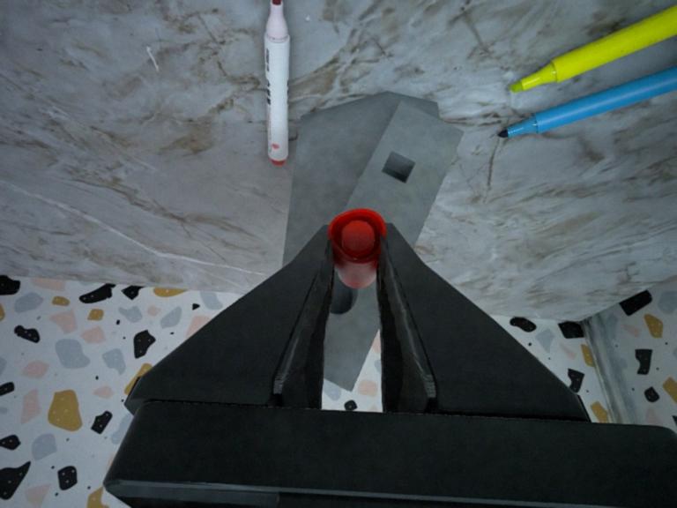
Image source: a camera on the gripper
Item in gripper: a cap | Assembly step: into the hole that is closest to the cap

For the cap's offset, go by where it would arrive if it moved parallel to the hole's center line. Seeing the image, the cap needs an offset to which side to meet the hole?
The left

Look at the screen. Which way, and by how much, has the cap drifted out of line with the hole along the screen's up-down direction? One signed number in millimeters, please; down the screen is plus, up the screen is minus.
-1.5 mm

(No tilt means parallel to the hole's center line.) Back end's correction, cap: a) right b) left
a
